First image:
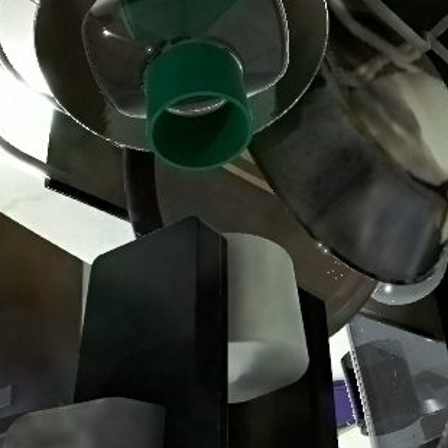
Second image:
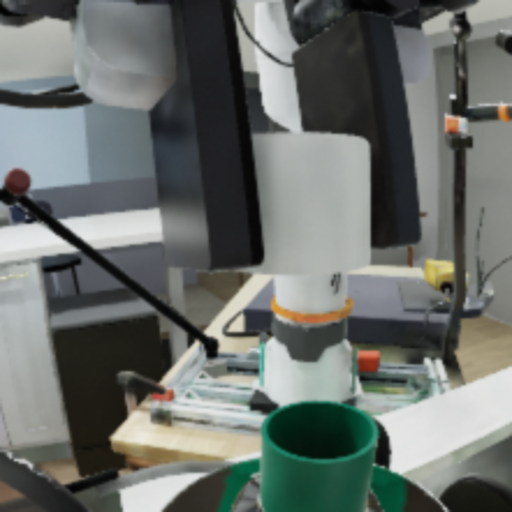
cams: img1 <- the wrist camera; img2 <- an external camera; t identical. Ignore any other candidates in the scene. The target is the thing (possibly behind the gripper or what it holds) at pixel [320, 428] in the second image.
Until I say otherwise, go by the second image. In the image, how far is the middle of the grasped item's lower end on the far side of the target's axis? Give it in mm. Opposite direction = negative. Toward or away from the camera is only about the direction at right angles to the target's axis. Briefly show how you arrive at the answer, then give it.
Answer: The second image: leading end at (292, 260), target at (320, 428)
The first image: leading end at (221, 276), target at (200, 133)
Let g be the gap along the axis, d the offset away from the second image's camera, and s the offset to the right in the second image
s ≈ -5.1 mm
In the second image it looks 24.5 mm out along the axis: 0.85 g + 0.53 d + 0.02 s = 24.5
In the first image it looks -0.1 mm across the axis (right is positive): -1.0 d - 0.03 s = -0.1
Solving: g = 28.8 mm, d = 0.3 mm
So: 0.3
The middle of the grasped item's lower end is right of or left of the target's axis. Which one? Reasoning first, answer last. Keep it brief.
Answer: Leading end at (292, 260), target at (320, 428)
Gap along the axis ≈ 28.8 mm
Pushed straight on, it lands at (290, 426)
Its miss has a component of 29.5 px left
Scale that way ≈ 5.81 px/mm
Offset = 29.5 / 5.81 = 5.1 mm
So: Left
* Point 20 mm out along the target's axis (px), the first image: (213, 215)
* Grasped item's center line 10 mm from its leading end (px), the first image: (226, 329)
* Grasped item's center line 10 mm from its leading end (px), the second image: (291, 194)
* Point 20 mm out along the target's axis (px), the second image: (325, 317)
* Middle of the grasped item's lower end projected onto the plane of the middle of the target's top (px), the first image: (203, 152)
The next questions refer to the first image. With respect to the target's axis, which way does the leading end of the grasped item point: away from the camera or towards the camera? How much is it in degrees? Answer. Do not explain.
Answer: 0°
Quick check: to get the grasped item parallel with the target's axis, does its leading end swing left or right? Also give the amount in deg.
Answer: 3° left
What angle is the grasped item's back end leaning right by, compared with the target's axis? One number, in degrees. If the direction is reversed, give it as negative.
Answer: -3
